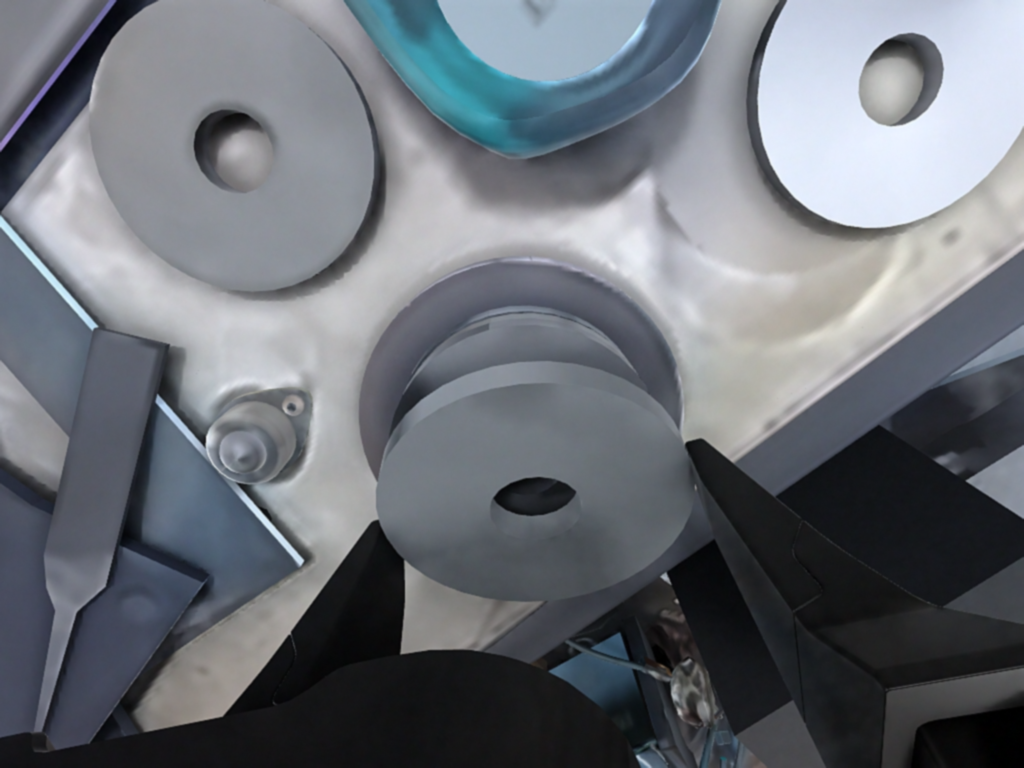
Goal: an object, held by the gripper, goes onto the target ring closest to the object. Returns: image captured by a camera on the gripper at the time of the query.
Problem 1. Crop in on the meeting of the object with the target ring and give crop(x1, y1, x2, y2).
crop(270, 170, 860, 760)
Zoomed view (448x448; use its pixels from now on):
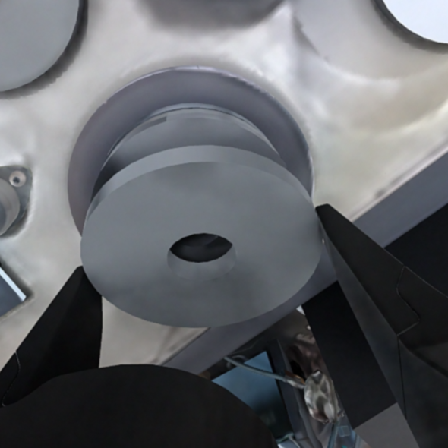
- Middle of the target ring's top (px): [194, 219]
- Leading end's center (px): [200, 240]
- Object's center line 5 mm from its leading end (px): [201, 251]
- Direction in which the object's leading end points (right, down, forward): [-0.03, -0.60, 0.80]
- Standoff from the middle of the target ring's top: 15.1 mm
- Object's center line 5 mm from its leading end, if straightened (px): [201, 248]
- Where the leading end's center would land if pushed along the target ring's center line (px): [198, 219]

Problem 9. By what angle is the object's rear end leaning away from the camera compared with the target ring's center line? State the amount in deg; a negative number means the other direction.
17
